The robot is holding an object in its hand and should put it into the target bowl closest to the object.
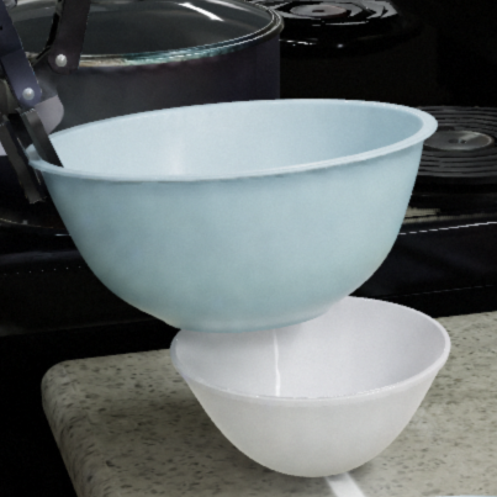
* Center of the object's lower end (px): [248, 308]
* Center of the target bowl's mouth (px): [310, 346]
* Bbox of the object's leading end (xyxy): [159, 286, 336, 333]
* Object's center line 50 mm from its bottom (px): [238, 203]
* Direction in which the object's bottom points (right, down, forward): [0.06, 0.94, 0.32]
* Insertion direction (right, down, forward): [0.00, 0.92, 0.40]
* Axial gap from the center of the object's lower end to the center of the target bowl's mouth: 12.4 mm
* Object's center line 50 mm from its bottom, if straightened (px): [244, 205]
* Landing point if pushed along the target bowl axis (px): [249, 334]
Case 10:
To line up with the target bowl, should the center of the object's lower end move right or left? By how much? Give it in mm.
Right, 28.3 mm
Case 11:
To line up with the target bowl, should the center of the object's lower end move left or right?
Right
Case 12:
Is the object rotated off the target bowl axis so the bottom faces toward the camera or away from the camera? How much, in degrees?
Toward, 5°
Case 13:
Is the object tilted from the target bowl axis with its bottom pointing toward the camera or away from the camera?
Toward
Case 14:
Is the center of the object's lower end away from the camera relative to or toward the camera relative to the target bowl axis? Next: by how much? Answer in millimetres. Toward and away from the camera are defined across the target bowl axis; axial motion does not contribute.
Away, 18.3 mm
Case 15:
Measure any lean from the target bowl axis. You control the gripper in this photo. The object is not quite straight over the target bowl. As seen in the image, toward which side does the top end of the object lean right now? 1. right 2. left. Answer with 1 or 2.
2
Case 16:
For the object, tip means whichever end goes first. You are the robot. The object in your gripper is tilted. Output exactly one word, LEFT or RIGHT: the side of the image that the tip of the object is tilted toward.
RIGHT
